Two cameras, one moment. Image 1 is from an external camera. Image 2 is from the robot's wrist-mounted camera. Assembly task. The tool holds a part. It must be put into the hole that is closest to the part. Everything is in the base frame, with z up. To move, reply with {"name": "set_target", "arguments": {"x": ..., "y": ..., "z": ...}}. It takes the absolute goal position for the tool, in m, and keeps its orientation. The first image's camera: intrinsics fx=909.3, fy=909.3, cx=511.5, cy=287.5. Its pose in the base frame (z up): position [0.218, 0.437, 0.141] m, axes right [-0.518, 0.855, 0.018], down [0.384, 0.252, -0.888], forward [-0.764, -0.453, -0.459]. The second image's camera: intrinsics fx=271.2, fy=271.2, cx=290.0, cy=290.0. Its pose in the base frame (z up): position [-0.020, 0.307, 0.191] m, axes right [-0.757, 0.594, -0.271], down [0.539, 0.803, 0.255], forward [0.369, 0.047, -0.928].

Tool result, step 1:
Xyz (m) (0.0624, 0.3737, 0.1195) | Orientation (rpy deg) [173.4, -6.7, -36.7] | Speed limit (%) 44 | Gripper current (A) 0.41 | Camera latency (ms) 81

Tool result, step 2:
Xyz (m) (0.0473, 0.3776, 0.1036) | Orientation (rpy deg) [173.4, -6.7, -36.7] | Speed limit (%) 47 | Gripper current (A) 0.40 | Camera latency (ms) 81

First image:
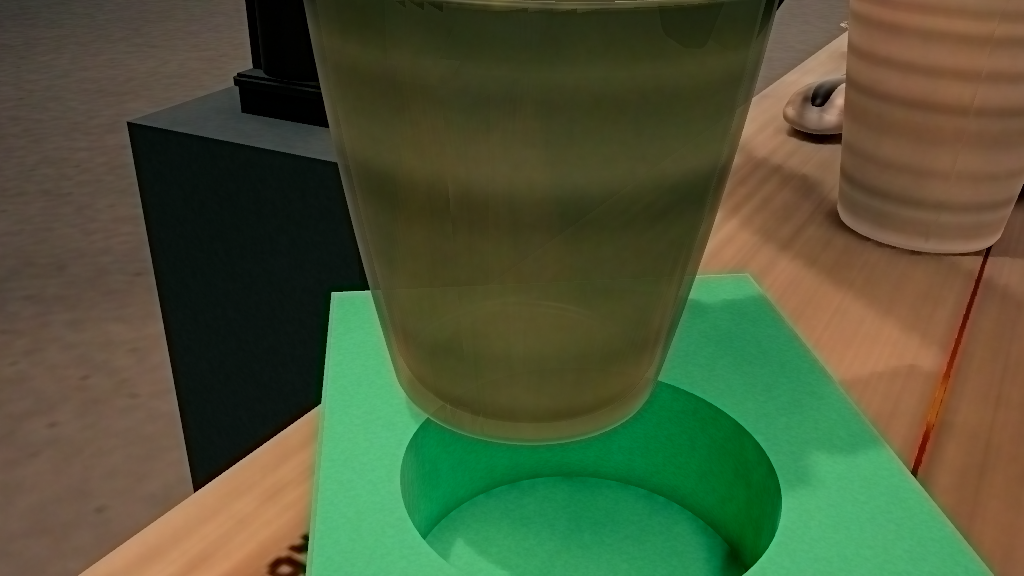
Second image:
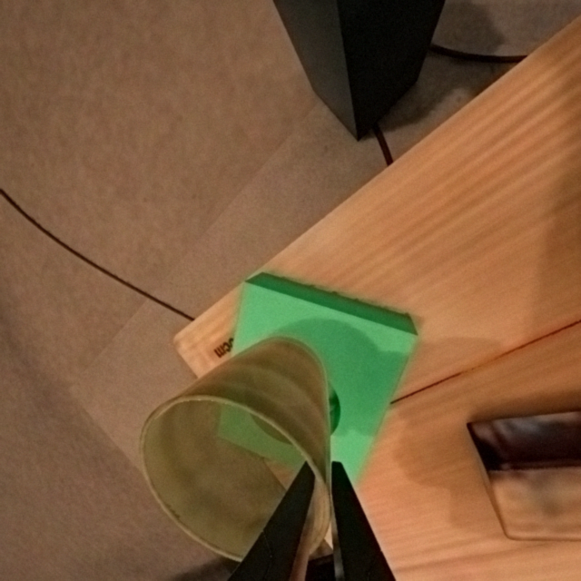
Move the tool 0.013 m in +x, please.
{"name": "set_target", "arguments": {"x": 0.0603, "y": 0.3776, "z": 0.1036}}
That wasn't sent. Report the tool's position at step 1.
(0.0624, 0.3737, 0.1195)
